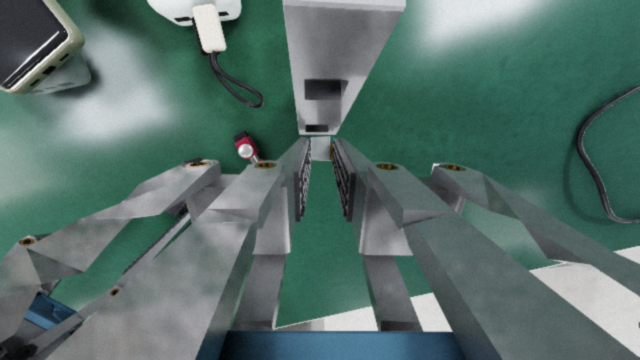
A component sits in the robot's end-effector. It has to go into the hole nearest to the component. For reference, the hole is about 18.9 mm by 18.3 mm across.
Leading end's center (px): (323, 137)
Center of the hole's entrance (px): (317, 128)
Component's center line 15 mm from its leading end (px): (324, 157)
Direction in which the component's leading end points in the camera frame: [-0.03, -0.99, -0.13]
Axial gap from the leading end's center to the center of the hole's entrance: 0.007 m
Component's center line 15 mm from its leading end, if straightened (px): (324, 157)
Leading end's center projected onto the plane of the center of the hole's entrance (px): (323, 127)
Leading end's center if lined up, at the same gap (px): (317, 138)
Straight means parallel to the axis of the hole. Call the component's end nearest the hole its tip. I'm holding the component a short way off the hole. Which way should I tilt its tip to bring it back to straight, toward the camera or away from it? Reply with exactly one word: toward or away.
away
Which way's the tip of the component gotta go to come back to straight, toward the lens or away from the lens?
Away
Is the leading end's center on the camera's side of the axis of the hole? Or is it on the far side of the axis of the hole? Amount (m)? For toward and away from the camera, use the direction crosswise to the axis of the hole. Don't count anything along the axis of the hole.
Hard to tell from this view: probably between 0.012 m to the camera's side and 0.001 m to the camera's side. I'd look again from closer, or from another side.
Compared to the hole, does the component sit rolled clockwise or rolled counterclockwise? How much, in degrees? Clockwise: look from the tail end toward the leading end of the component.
Counterclockwise, 20°
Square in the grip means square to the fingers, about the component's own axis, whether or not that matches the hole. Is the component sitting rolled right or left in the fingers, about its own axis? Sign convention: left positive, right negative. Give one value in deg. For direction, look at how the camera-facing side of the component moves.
16
